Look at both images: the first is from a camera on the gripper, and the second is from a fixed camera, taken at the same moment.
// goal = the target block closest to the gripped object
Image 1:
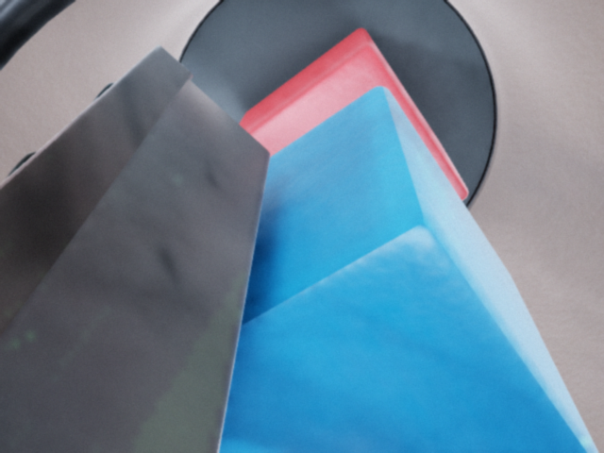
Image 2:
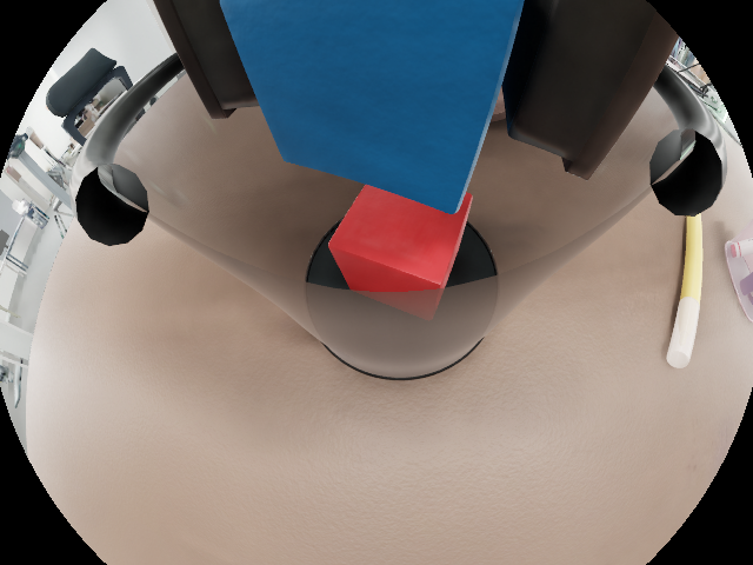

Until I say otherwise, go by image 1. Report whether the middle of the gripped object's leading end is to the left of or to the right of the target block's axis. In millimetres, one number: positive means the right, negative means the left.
-0.7
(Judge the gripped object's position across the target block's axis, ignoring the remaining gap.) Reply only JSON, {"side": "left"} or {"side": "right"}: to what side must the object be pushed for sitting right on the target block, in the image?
{"side": "right"}
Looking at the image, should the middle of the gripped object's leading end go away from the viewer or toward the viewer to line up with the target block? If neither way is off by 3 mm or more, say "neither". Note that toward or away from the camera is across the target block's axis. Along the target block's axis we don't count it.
neither
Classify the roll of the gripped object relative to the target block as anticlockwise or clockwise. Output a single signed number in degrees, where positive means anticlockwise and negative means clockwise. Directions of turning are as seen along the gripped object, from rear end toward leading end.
-0.9
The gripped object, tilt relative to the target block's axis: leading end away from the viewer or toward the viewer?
toward
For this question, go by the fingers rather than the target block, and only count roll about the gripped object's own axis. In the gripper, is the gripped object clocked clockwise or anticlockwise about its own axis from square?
clockwise
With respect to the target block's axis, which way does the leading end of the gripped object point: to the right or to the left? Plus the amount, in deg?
left, 1.0°
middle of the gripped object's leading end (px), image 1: (342, 249)
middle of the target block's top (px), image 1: (344, 176)
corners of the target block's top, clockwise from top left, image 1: (215, 155), (370, 41), (473, 197), (323, 288)
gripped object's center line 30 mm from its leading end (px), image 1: (351, 414)
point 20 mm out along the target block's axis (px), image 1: (346, 217)
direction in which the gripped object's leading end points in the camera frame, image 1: [0.03, -0.49, 0.87]
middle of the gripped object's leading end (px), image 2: (397, 129)
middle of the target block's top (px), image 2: (404, 215)
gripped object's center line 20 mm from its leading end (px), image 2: (398, 41)
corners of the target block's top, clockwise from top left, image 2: (375, 166), (474, 192), (442, 286), (324, 244)
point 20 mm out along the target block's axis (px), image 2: (401, 164)
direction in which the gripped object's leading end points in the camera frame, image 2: [0.04, 0.34, 0.94]
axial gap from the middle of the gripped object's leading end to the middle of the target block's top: 30.6 mm
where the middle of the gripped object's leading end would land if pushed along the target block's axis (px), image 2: (402, 217)
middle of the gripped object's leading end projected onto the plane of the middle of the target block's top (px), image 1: (341, 178)
